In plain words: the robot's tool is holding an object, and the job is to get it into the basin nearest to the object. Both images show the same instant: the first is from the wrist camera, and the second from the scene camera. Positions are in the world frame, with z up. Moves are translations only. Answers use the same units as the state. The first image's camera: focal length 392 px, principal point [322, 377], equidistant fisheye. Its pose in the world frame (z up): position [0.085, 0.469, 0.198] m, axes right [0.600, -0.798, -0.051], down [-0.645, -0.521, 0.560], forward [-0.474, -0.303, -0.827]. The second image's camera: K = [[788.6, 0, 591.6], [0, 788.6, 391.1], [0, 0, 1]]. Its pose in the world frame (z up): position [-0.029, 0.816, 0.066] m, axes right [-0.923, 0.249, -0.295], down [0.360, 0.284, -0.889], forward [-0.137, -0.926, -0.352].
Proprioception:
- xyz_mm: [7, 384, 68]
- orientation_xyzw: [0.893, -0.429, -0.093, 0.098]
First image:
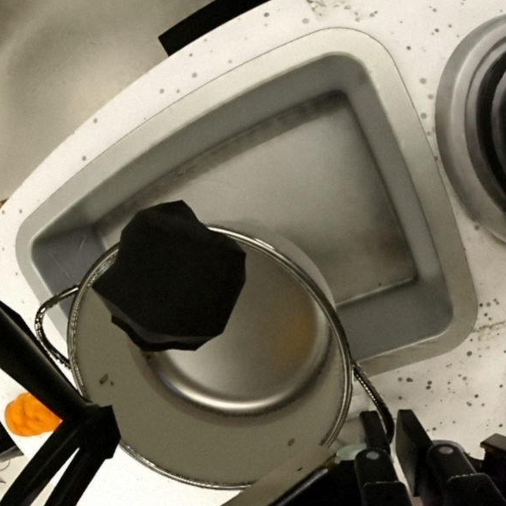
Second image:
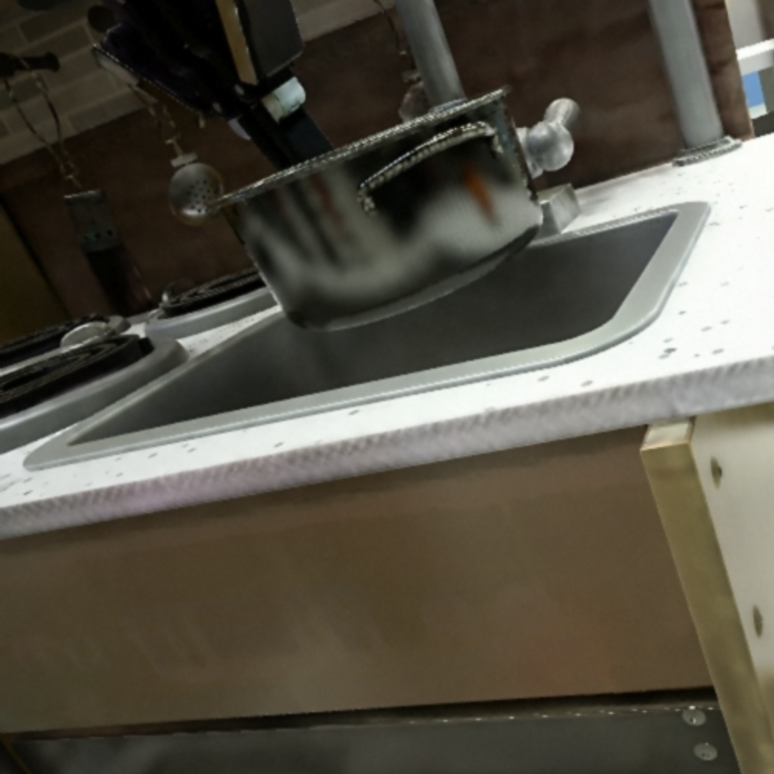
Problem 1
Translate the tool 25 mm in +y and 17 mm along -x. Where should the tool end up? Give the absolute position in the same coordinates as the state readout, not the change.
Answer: [-10, 409, 68]
